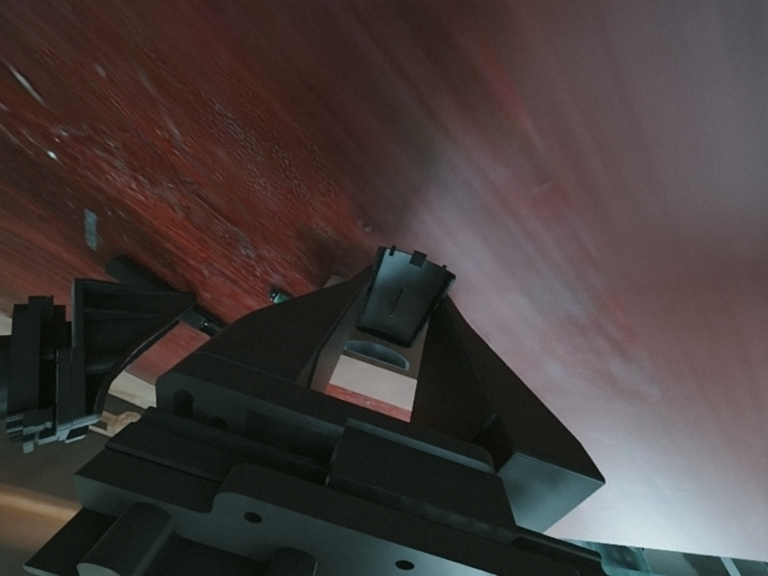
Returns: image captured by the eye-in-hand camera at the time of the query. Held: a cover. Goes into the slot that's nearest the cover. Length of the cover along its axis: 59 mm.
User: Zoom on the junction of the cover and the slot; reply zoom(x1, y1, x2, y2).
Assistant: zoom(270, 190, 450, 370)
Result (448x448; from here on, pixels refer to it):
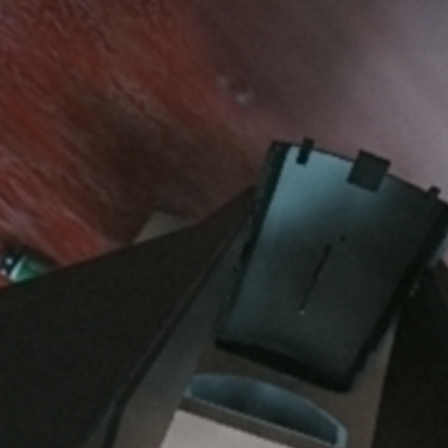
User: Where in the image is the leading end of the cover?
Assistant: (280, 363)
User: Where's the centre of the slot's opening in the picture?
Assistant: (266, 402)
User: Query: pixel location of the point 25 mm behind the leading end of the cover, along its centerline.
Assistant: (313, 292)
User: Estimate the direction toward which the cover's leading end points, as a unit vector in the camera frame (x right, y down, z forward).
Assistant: [-0.28, 0.73, 0.63]
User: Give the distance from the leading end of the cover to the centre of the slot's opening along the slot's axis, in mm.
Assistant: 14.1 mm
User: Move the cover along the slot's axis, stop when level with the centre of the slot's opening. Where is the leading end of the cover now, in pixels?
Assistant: (268, 396)
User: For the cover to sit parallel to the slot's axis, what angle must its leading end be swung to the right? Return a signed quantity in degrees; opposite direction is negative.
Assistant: 3
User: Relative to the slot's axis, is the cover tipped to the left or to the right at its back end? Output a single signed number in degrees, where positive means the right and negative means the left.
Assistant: 3
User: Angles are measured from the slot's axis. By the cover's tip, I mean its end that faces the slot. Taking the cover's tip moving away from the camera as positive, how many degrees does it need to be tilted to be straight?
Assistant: 2°
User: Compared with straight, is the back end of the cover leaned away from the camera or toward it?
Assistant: Away from the camera
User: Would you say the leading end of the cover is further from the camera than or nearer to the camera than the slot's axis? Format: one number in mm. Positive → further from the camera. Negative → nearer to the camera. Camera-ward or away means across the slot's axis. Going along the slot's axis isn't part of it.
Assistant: 2.0
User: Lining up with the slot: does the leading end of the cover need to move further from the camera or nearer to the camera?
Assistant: Nearer
